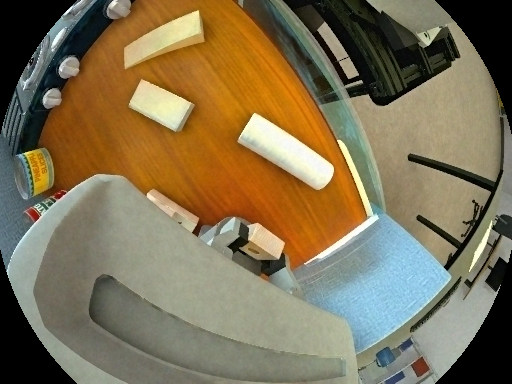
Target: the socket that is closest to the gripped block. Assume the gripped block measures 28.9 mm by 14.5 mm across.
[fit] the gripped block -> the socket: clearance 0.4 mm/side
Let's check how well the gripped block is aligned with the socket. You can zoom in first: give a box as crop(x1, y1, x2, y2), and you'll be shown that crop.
crop(200, 200, 300, 300)
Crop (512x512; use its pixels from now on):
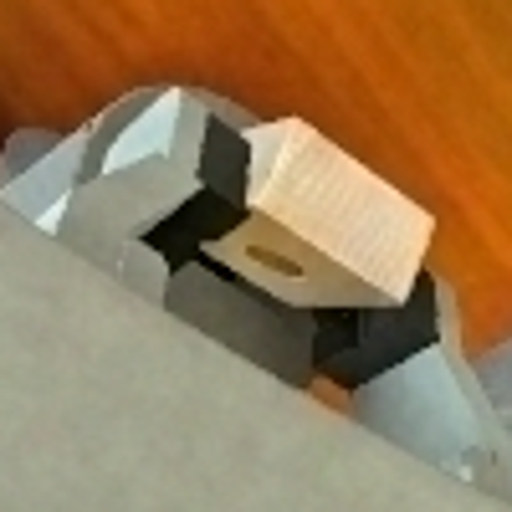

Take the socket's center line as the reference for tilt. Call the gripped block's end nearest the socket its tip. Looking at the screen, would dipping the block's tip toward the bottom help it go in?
Yes

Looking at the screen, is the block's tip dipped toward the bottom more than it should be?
No

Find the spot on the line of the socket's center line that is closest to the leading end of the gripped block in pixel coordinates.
x=251, y=224

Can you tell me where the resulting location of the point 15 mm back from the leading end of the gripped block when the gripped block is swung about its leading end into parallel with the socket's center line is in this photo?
x=304, y=192

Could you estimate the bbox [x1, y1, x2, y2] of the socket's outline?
[144, 157, 295, 316]

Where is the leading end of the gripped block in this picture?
x=242, y=226

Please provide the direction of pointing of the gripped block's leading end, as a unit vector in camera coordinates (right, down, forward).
[-0.56, 0.29, 0.78]

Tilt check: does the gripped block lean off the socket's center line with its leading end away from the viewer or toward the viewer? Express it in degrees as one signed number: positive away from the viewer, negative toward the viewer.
17

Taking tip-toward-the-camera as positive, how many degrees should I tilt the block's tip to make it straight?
17 degrees

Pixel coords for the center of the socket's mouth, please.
x=225, y=238

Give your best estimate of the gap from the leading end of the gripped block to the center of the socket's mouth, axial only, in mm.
6.9

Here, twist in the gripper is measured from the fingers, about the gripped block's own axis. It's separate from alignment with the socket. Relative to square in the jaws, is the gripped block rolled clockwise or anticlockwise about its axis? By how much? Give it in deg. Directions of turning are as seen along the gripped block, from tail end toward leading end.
1 deg anticlockwise

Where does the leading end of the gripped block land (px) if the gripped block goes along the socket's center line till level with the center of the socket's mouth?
x=216, y=240

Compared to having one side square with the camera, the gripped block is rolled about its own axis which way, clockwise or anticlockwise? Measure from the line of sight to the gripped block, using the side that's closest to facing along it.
Clockwise

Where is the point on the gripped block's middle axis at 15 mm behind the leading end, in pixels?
x=294, y=221

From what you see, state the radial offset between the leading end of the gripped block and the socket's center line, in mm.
2.2

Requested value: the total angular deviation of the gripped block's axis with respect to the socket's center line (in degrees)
21
